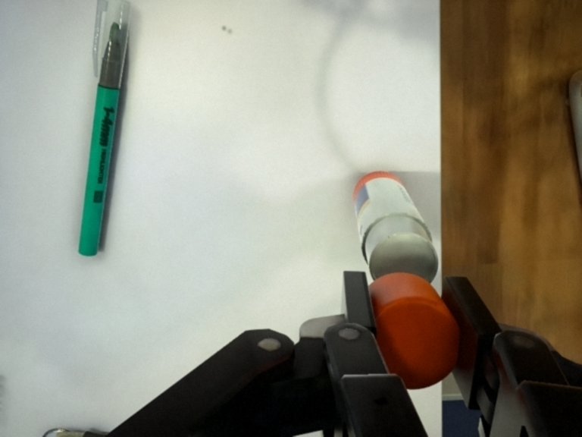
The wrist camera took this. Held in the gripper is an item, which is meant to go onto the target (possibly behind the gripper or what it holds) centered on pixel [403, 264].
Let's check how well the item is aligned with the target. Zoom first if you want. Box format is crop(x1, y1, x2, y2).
crop(300, 200, 500, 400)
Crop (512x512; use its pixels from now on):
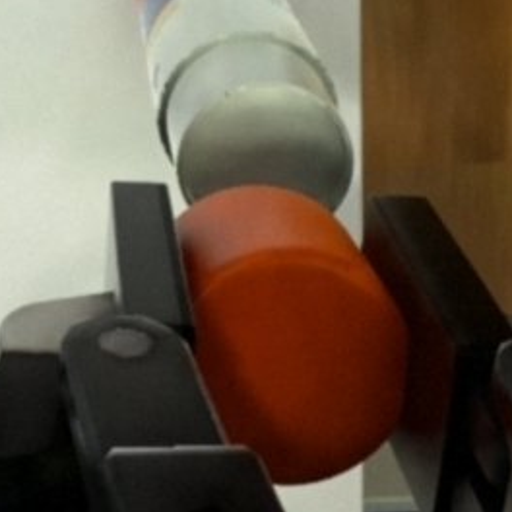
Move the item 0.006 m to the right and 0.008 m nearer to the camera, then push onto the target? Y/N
No. Swing the item's back end 3° to the left and 6° further from the camera, pivoting on its leading end. Then make that move, and slide it straight on.
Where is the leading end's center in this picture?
(254, 290)
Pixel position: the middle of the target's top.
(264, 165)
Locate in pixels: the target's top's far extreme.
(288, 242)
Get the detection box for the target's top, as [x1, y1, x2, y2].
[176, 81, 354, 245]
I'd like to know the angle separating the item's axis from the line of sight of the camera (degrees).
21°
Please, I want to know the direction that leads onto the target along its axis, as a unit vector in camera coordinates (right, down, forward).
[0.07, -0.29, 0.96]
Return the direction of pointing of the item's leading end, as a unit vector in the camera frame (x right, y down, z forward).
[0.06, -0.17, 0.98]
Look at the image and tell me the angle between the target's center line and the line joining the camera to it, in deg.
23°
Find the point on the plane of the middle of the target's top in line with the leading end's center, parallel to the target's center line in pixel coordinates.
(237, 229)
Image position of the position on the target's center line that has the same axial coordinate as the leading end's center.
(284, 221)
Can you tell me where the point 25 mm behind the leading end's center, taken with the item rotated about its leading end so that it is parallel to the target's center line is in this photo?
(283, 397)
